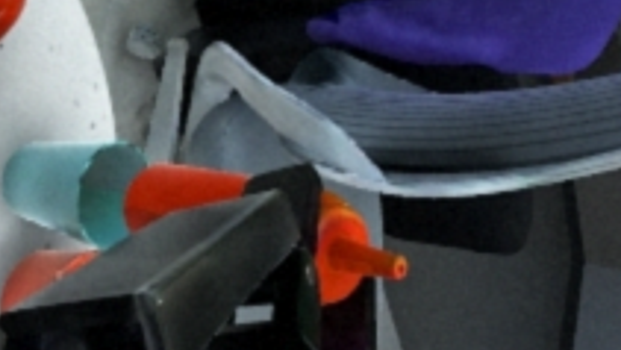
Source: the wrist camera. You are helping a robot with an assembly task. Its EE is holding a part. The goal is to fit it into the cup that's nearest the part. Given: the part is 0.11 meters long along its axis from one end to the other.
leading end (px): [158, 203]
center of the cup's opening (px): [118, 196]
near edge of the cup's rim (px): [78, 189]
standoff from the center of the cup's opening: 24.4 mm
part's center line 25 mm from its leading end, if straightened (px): [206, 212]
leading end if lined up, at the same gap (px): [158, 203]
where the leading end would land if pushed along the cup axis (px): [118, 196]
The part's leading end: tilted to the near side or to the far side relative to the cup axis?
far side
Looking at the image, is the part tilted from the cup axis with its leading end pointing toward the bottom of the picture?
no
